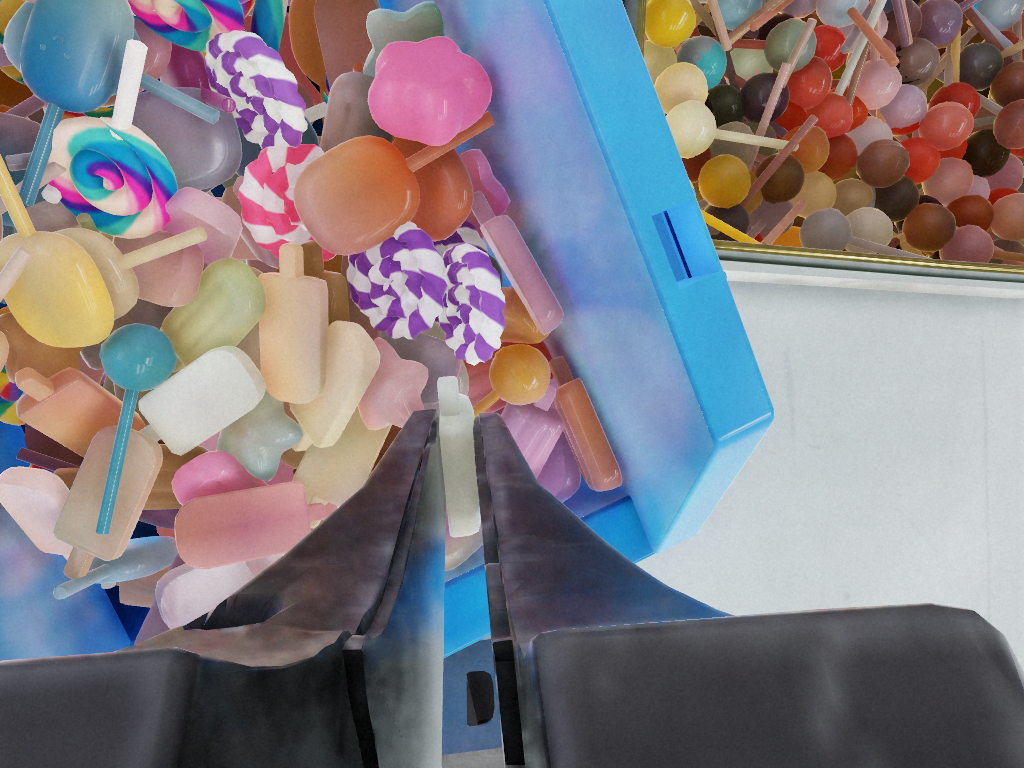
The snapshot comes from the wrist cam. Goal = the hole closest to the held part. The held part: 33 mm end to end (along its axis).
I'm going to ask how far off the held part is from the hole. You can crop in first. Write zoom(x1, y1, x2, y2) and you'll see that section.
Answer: zoom(200, 238, 730, 768)
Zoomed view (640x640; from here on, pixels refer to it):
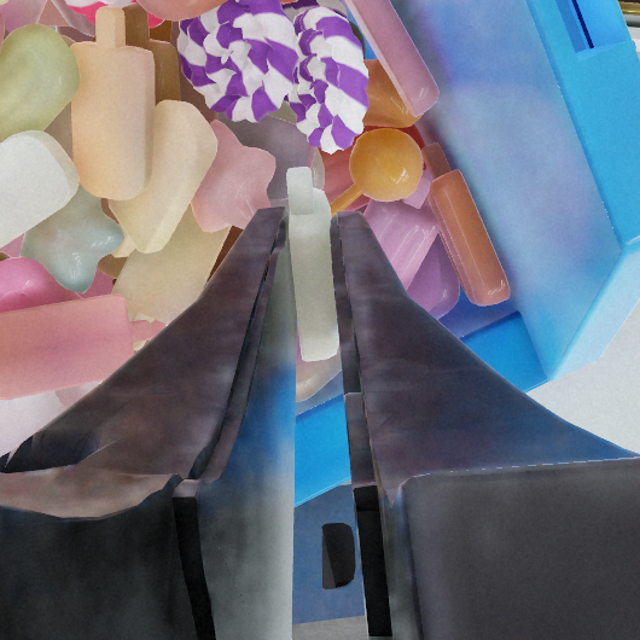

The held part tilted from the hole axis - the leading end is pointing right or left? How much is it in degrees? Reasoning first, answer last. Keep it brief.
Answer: Leading end at (320, 343)
30 mm back along its center line: (306, 185)
If it were straight, that would be at (289, 189)
The difference has a component of 17.3 px right
At about 6.9 px/mm, that's 17.3 / 6.9 = 2.5 mm
Its back end leans asin(2.5 / 30) = 5° that way, so its leading end points left
Answer: Left, 5°

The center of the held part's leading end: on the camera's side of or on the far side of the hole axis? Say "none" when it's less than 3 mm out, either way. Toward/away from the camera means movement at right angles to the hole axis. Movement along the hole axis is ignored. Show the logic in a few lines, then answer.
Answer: Leading end at (320, 343), hole at (338, 554)
Gap along the axis ≈ 60.1 mm
Pushed straight in, it lands at (367, 573)
Its miss has a component of 26.0 px towards the camera
Scale that way ≈ 4.37 px/mm
Offset = 26.0 / 4.37 = 5.9 mm
Answer: Camera's side

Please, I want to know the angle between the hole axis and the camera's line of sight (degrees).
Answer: 37°

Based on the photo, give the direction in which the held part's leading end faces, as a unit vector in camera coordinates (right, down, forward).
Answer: [0.04, 0.86, 0.51]

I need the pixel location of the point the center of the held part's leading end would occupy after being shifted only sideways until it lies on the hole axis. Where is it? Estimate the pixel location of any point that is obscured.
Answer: (287, 327)

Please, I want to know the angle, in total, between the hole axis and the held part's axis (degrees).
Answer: 5°
